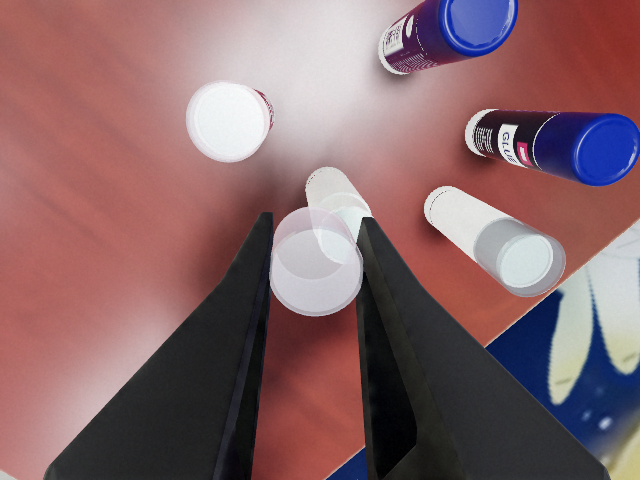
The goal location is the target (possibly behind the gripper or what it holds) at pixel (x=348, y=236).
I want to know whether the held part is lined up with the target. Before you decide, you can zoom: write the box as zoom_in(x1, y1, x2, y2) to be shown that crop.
zoom_in(210, 80, 450, 320)
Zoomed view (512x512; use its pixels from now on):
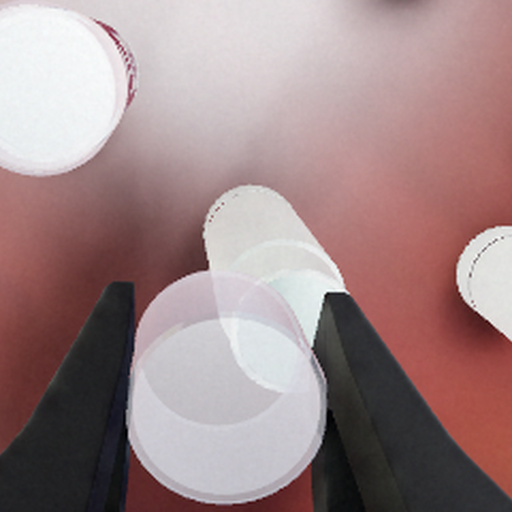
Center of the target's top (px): (295, 332)
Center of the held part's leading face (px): (219, 352)
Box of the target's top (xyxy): [230, 269, 360, 393]
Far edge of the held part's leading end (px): (243, 427)
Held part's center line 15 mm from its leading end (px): (224, 386)
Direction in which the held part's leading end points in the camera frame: [-0.06, -0.28, 0.96]
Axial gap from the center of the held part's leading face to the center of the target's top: 19.6 mm
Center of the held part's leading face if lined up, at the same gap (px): (312, 372)
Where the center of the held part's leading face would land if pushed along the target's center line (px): (213, 315)
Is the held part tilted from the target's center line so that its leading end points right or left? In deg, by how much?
0 degrees
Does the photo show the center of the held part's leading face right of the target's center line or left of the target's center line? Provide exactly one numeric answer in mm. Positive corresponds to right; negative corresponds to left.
-12.4
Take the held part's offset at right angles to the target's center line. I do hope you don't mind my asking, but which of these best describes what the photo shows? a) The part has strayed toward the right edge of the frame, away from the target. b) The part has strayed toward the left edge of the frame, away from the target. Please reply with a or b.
b
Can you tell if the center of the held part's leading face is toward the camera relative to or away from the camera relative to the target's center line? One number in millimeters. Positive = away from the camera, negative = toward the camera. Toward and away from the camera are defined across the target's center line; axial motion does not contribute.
-7.3
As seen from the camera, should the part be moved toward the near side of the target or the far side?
far
